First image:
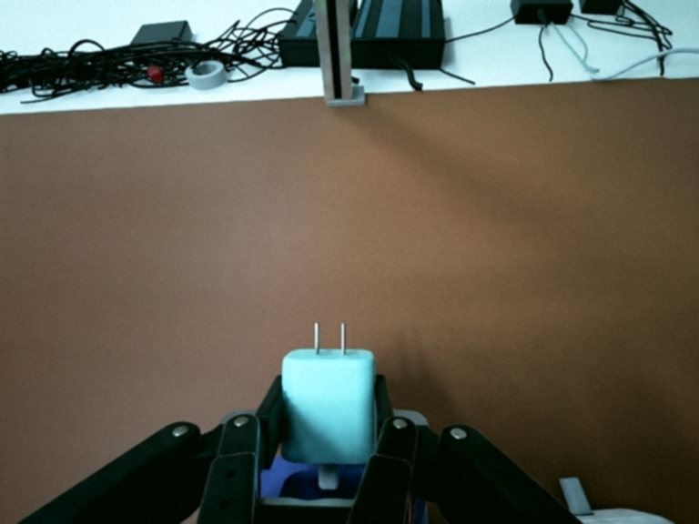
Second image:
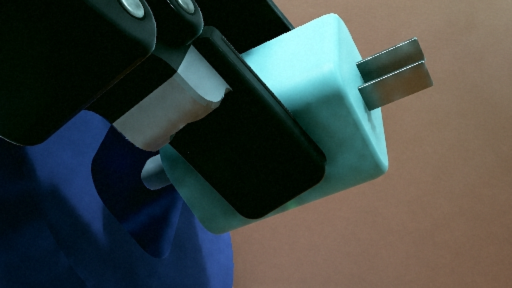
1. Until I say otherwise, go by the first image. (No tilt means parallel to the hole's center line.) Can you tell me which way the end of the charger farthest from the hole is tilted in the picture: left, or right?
Right
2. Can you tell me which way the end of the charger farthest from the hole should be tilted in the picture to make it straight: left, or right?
Left
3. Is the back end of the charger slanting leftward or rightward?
It slants rightward.
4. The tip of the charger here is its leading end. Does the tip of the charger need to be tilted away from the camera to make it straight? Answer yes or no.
yes
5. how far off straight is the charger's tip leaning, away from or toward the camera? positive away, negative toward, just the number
-3°
